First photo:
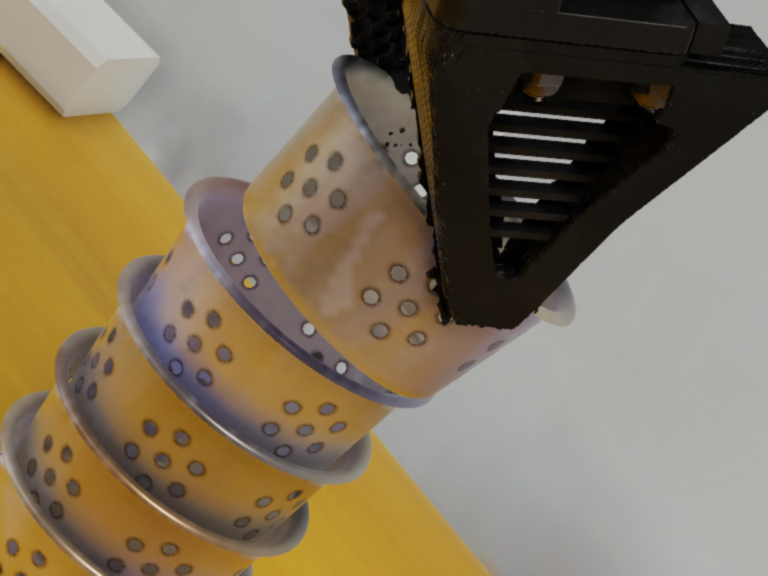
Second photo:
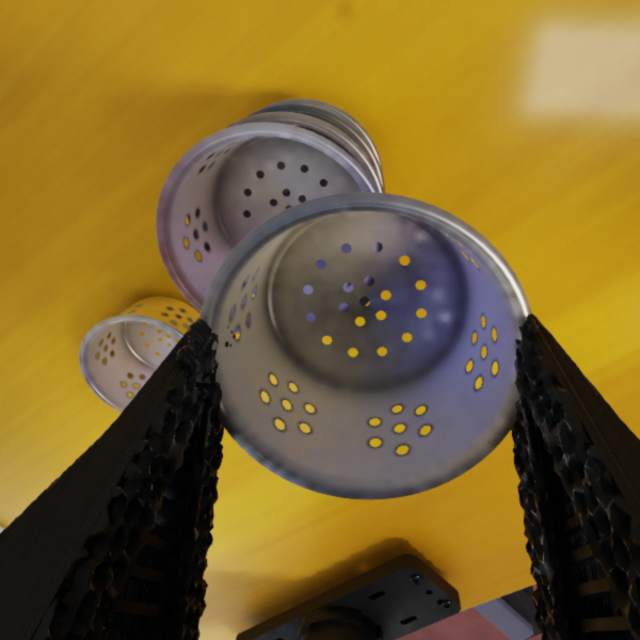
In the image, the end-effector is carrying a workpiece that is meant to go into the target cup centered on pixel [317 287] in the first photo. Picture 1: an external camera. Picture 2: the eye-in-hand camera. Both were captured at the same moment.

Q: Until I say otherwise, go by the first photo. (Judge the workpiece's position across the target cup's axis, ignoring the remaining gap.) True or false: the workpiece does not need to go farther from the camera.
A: False

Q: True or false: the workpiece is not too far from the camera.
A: True

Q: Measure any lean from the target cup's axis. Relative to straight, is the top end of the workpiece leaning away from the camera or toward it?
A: It leans 4.2 degrees away from the camera.

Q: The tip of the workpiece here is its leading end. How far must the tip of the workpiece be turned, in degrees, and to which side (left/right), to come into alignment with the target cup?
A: 7.0 degrees, right

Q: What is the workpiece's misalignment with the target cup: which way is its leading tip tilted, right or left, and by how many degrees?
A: Left, 7.0 degrees
